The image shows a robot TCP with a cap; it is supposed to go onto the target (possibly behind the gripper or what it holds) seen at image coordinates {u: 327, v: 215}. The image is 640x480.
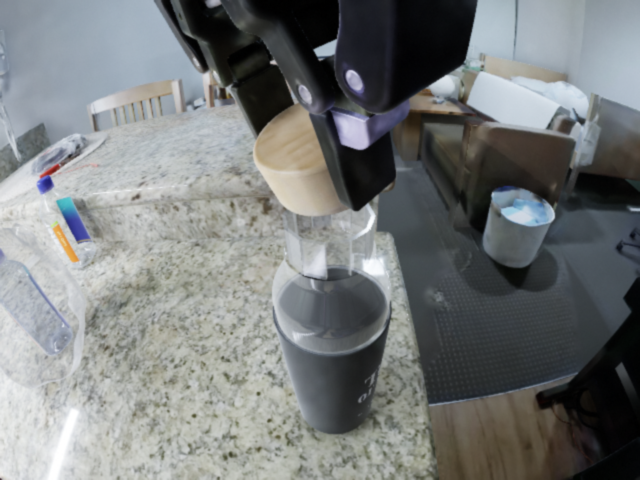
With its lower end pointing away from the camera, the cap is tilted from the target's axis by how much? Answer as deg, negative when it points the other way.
15

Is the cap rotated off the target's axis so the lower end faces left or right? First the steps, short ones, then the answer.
Lower end at (330, 170)
20 mm back along its center line: (314, 132)
If it were straight, that would be at (329, 124)
The difference has a component of 15.1 px left
At about 2.65 px/mm, that's 15.1 / 2.65 = 5.7 mm
Its upper end leans asin(5.7 / 20) = 17° that way, so its lower end points right
=> Right

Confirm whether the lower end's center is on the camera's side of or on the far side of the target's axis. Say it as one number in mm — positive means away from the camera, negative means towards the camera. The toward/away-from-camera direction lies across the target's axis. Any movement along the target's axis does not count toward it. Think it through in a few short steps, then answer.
Lower end at (330, 170), target at (327, 215)
Gap along the axis ≈ 23.8 mm
Pushed straight on, it lands at (332, 217)
Its miss has a component of 2.3 px towards the camera
Scale that way ≈ 1.24 px/mm
Offset = 2.3 / 1.24 = 1.9 mm
=> -1.9

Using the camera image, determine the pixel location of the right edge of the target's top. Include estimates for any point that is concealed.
(374, 213)

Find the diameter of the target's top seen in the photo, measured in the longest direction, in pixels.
93

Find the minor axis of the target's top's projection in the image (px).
53

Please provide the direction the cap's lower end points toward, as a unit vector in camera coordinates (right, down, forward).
[0.33, 0.55, 0.76]

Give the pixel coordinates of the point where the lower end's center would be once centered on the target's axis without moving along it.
(325, 168)
